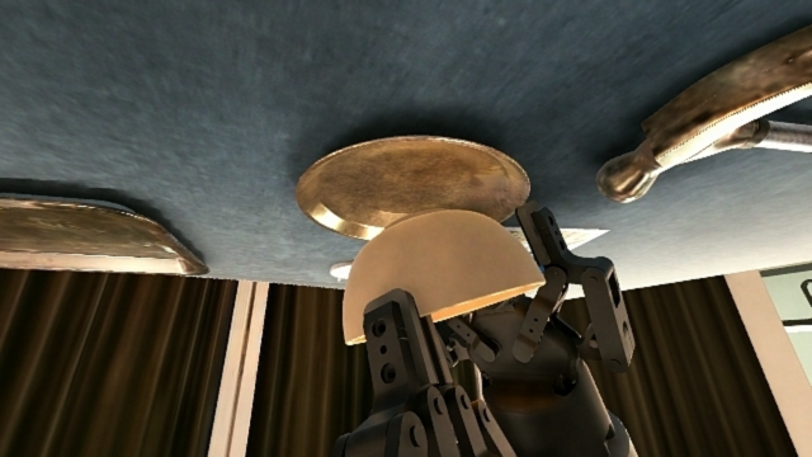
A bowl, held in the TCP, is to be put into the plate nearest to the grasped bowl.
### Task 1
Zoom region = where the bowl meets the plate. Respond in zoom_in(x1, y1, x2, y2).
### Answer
zoom_in(230, 0, 670, 440)
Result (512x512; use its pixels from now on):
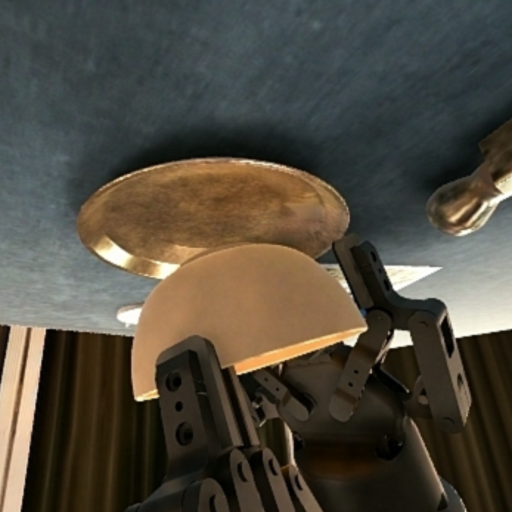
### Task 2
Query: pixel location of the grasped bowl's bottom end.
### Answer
(218, 263)
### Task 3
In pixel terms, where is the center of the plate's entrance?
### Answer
(213, 241)
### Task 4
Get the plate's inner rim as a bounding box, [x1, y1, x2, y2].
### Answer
[85, 165, 341, 281]
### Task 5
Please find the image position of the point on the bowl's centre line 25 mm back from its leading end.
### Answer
(232, 305)
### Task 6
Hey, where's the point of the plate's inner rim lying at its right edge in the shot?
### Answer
(337, 236)
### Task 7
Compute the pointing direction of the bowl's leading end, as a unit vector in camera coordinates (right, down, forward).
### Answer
[-0.28, -0.90, 0.33]
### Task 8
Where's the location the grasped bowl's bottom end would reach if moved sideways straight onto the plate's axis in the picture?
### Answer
(214, 257)
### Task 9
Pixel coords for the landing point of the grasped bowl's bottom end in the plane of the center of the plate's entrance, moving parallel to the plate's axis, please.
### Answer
(217, 248)
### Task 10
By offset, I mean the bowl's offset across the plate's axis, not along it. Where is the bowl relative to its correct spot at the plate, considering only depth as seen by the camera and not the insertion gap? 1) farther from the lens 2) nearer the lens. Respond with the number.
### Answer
1
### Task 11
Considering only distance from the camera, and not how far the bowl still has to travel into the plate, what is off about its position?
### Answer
It is too far from the camera
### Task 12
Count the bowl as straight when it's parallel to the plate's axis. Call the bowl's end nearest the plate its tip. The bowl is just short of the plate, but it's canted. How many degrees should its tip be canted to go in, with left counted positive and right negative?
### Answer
-15°
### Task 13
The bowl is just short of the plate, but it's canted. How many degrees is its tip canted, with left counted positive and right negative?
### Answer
+15°
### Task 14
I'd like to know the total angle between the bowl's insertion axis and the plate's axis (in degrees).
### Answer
15°
